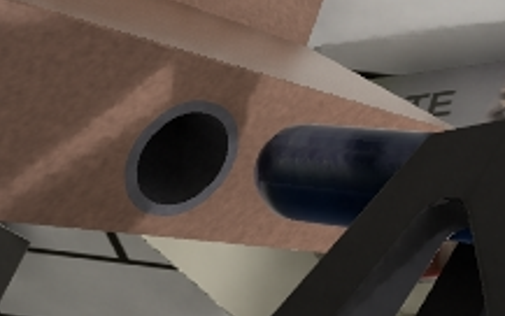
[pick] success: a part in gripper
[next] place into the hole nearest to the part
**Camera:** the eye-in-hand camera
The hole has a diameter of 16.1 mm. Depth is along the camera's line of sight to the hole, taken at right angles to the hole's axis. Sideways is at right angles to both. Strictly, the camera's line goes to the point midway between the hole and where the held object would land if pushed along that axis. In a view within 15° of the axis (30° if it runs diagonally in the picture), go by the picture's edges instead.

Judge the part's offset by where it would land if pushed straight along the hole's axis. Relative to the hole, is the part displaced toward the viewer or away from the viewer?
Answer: Away from the viewer

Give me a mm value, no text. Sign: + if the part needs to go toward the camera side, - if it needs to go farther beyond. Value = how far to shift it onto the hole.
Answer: 1.3

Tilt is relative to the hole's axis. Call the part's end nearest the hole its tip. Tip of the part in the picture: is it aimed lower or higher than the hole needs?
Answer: lower

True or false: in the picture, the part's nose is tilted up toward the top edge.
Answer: False

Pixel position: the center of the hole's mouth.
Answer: [184, 158]

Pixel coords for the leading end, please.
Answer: [276, 169]

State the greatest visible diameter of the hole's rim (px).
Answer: 107

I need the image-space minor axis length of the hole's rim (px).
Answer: 75

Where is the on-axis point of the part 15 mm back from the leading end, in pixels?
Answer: [350, 177]

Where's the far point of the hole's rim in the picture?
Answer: [215, 179]

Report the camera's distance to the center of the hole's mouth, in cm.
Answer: 17.0 cm

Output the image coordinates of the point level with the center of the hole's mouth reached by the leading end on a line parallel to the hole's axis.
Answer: [215, 129]

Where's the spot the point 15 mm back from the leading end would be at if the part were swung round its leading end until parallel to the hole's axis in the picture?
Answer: [340, 212]

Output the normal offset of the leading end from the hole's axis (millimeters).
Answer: 6.6
